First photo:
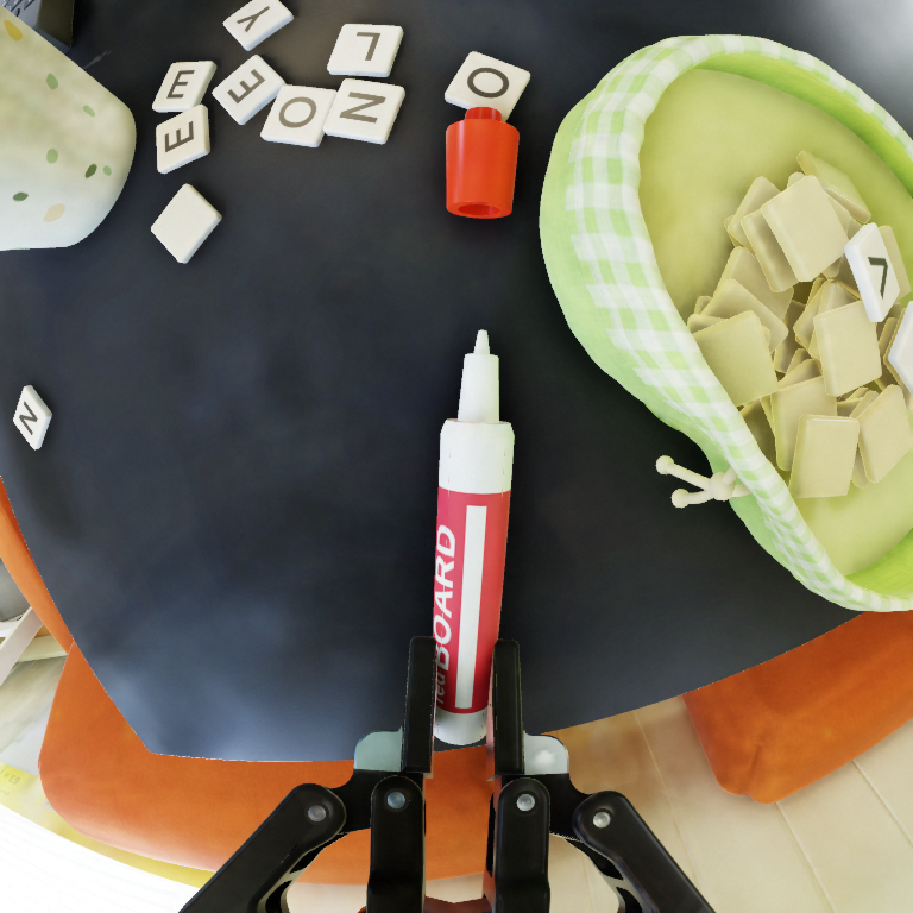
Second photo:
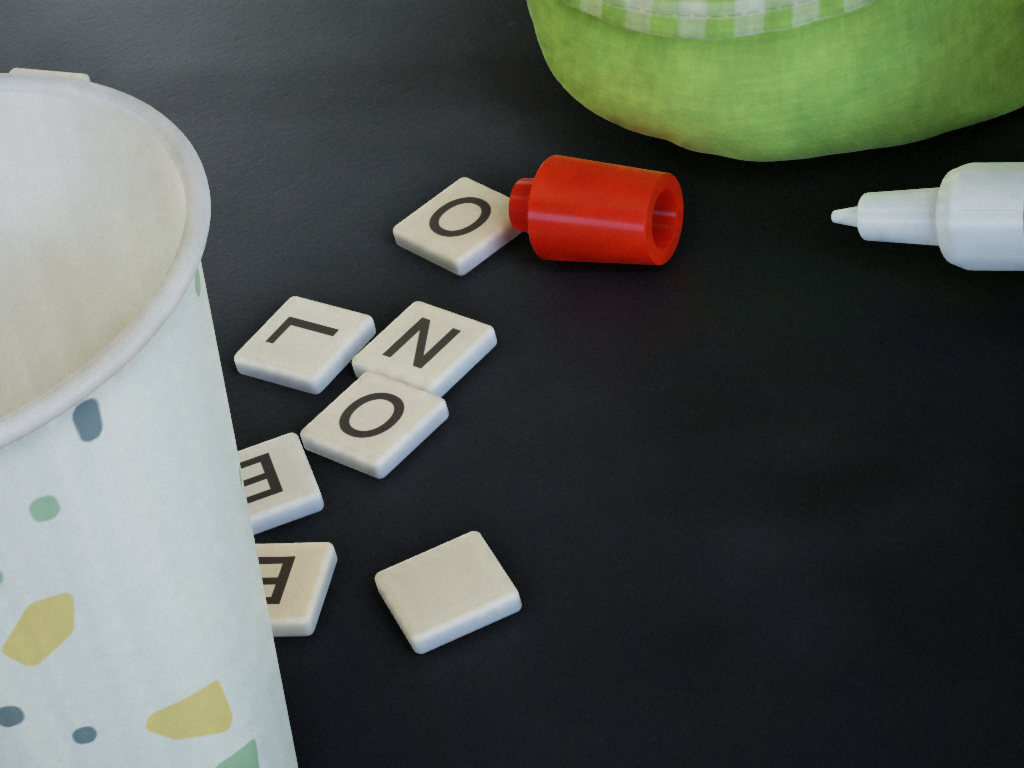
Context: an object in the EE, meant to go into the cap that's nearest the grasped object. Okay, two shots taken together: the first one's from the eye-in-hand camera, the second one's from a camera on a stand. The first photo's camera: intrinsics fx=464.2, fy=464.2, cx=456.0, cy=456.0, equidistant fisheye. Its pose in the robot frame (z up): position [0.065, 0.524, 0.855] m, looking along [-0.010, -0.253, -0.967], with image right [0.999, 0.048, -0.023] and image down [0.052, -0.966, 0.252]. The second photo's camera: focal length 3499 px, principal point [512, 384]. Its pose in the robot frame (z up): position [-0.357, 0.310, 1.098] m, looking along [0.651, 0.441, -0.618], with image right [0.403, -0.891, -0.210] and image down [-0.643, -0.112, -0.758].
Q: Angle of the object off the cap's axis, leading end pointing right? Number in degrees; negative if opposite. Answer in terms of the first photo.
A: 0
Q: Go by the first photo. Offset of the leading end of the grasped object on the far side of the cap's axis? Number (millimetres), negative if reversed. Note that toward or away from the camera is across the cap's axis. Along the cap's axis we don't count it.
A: -2
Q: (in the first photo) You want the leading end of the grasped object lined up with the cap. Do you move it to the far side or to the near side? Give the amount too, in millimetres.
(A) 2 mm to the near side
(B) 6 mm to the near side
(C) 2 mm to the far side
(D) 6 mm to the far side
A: C
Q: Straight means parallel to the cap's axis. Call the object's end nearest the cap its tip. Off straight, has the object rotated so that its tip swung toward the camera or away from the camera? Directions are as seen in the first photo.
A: Away from the camera
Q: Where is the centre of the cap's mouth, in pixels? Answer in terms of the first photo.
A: [479, 210]
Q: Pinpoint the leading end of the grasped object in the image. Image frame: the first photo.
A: [482, 330]
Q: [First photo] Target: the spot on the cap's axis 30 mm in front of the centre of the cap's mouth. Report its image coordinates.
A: [473, 326]
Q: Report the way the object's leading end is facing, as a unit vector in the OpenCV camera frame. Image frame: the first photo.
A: [0.05, -0.99, -0.14]
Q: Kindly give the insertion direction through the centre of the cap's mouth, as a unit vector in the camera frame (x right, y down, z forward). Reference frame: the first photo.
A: [0.05, -0.97, -0.25]
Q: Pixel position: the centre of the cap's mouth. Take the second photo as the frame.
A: [664, 219]
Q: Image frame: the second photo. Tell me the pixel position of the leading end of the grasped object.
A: [832, 216]
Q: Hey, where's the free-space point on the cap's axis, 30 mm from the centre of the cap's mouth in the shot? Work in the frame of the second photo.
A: [825, 235]
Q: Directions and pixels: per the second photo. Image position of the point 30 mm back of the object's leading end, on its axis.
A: [997, 216]
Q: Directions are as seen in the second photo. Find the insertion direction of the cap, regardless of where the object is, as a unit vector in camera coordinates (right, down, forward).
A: [-0.89, -0.11, 0.44]
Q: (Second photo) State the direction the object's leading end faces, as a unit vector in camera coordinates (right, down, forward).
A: [-0.86, -0.02, 0.51]
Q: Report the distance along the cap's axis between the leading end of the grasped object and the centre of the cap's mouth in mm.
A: 31 mm
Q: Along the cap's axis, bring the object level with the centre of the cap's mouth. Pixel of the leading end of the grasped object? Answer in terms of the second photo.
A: [667, 200]
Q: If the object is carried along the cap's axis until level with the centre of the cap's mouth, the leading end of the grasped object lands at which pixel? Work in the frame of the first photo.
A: [488, 208]
